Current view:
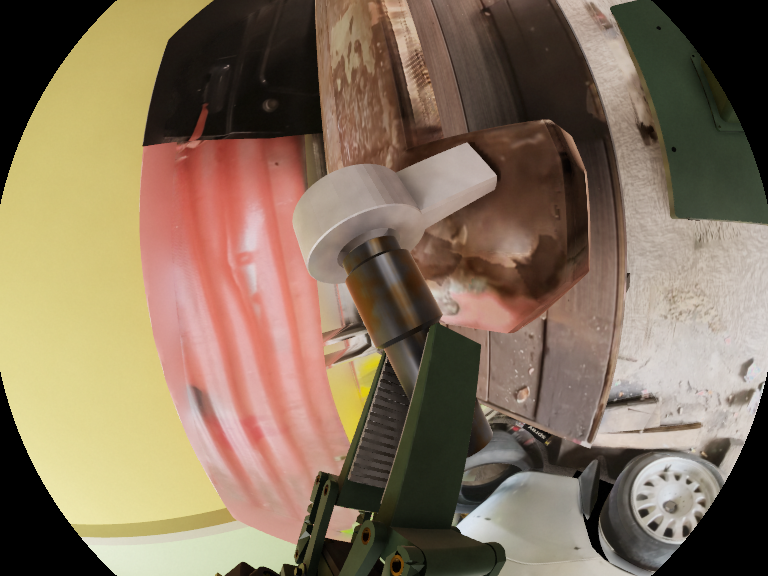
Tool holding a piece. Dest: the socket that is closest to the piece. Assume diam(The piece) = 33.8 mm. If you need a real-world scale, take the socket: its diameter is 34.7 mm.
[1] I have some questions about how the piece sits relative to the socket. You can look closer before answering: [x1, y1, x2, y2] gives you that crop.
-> [260, 200, 450, 390]
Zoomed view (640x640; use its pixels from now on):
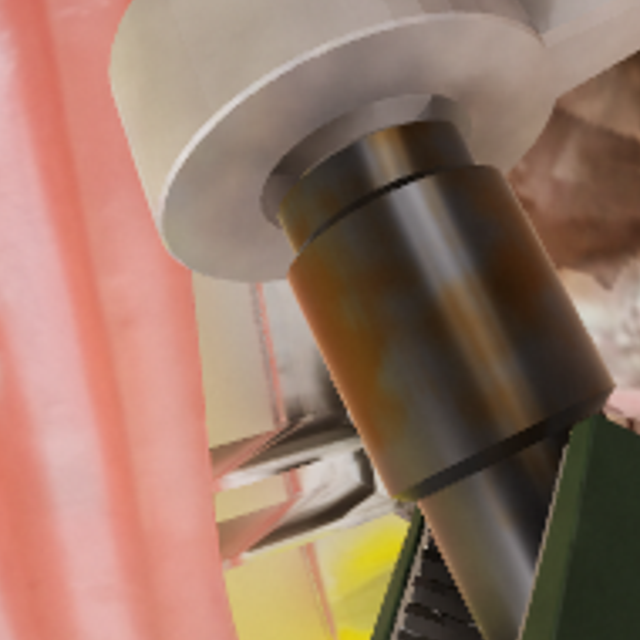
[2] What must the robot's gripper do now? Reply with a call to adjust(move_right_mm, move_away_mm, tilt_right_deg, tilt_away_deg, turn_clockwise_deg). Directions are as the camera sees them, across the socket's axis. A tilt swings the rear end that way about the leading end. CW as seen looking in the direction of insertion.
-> adjust(0.3, 6.6, -1, -7, 0)
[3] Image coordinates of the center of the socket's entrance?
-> x=368, y=168
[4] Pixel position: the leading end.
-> x=365, y=165
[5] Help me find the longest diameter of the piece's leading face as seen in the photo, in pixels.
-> 188 px
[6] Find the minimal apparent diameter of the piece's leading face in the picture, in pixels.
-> 68 px
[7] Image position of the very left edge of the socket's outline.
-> x=265, y=218
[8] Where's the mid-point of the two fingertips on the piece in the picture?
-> x=558, y=516
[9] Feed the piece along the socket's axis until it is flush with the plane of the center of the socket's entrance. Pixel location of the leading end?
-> x=357, y=150
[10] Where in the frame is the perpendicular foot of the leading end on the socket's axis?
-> x=375, y=183
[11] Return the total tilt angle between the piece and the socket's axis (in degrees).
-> 7°
